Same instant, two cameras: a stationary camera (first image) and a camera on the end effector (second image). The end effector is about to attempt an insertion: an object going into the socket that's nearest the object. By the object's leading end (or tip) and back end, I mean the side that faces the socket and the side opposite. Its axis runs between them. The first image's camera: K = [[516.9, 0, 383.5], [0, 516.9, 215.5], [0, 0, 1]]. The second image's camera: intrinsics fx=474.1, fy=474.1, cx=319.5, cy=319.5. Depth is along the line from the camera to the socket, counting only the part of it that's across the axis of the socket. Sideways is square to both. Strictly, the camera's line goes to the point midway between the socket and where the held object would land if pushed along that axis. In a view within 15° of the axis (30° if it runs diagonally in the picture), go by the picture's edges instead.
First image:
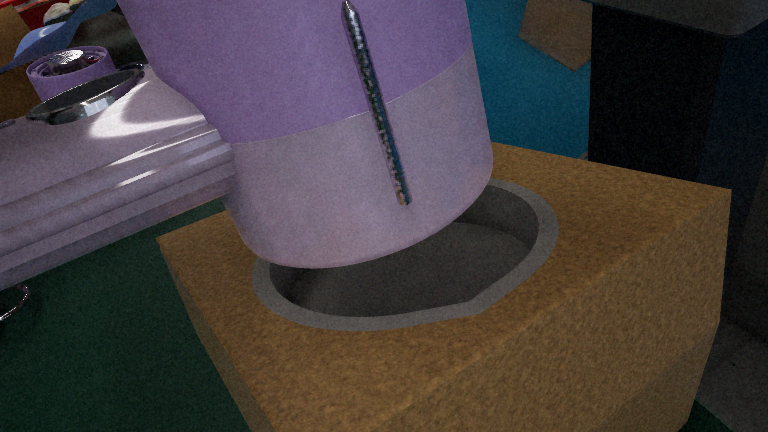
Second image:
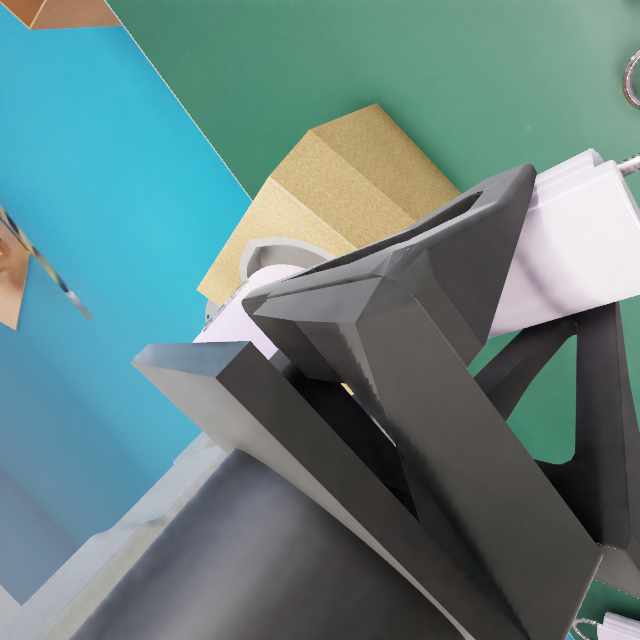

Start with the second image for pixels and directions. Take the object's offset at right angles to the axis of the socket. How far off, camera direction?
5 mm too close to the camera.
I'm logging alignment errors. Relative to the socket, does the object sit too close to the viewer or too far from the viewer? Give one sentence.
It sits too close to the viewer.
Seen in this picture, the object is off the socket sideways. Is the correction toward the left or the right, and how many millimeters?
Toward the left, 4 mm
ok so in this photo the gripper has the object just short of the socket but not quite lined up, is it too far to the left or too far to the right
too far to the right
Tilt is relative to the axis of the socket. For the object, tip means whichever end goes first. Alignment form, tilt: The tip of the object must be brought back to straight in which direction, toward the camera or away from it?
The tip must be brought back 8° toward the camera.
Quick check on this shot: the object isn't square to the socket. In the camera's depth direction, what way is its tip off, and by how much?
Away from the camera, 8°
